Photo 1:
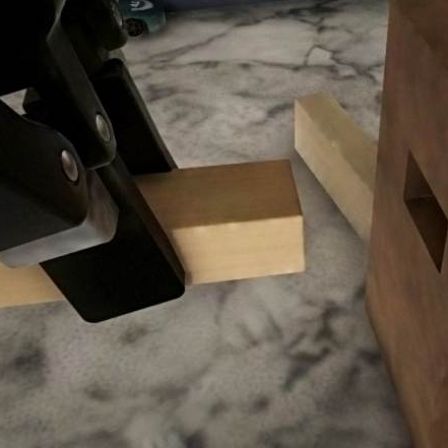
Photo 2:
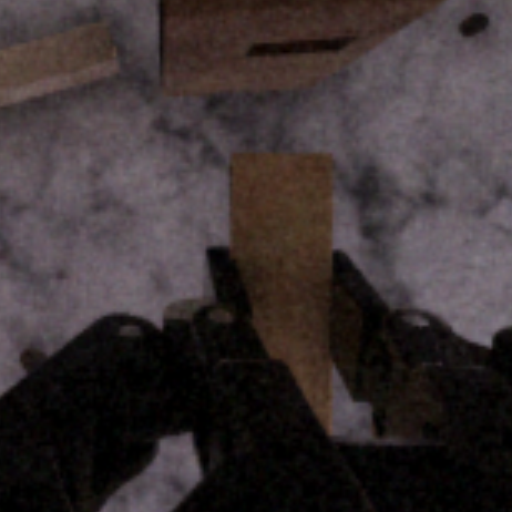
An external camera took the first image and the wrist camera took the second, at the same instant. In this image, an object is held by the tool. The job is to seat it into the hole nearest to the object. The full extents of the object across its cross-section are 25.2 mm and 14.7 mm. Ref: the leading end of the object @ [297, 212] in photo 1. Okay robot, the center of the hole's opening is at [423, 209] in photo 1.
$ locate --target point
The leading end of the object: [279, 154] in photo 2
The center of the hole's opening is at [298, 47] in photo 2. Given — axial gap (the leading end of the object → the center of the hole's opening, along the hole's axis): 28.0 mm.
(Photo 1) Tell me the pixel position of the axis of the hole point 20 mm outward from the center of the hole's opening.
[338, 222]

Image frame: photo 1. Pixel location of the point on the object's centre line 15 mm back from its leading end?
[230, 219]

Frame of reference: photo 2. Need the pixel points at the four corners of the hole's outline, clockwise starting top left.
[252, 43], [358, 36], [339, 51], [244, 57]

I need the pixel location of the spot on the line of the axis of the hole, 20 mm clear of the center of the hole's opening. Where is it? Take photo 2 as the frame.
[303, 122]

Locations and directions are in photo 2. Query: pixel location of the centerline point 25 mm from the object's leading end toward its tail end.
[279, 249]

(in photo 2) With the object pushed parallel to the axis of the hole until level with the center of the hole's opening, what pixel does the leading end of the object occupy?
[272, 50]

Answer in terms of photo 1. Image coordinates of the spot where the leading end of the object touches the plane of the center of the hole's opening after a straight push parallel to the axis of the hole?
[414, 195]

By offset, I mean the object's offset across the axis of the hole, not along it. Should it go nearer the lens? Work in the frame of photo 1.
Yes

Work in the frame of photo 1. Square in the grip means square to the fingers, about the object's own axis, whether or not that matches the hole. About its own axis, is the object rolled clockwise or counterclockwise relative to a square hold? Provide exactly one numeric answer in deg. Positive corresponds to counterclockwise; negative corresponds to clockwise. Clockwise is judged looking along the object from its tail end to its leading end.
9.6

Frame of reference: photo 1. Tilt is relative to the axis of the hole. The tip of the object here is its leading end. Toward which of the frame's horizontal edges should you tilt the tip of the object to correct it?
Toward the top edge

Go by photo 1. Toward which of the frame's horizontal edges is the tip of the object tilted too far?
Toward the bottom edge

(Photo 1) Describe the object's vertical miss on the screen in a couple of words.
Too far up

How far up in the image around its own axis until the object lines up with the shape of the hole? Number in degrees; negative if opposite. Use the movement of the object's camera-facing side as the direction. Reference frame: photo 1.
-8.5

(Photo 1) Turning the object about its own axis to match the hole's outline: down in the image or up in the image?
Down

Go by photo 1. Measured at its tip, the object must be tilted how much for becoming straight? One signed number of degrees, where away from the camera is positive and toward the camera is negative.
+3.7°

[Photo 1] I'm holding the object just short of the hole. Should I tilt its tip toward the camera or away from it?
Away from the camera.
